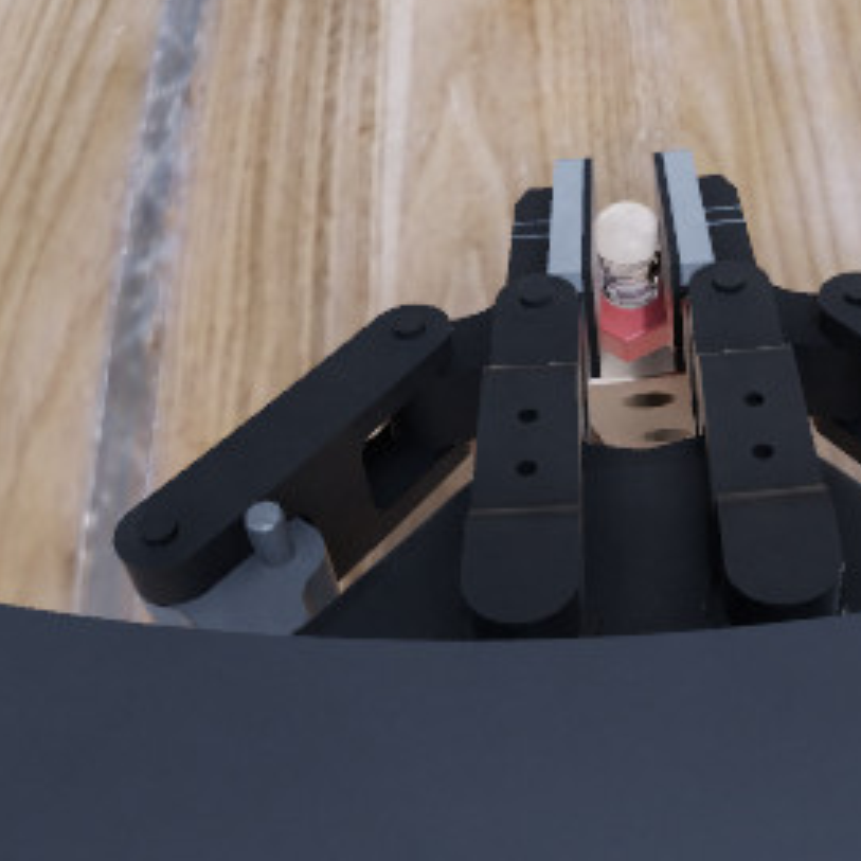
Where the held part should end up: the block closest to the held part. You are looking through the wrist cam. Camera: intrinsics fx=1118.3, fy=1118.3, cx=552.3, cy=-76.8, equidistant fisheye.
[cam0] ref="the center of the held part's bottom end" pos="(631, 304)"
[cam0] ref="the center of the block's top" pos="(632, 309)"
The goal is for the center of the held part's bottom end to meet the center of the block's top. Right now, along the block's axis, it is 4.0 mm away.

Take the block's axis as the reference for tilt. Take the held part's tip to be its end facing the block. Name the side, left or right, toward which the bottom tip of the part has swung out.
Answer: left
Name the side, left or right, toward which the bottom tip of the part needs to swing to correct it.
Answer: right
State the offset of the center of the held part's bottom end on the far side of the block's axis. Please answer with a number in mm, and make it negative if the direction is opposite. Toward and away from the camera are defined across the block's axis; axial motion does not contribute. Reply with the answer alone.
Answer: 0
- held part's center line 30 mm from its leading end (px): (627, 239)
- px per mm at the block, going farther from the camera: 4.5
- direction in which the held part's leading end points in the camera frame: [0.08, 0.67, 0.74]
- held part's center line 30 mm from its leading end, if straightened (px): (606, 244)
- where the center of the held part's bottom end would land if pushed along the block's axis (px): (634, 311)
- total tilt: 7°
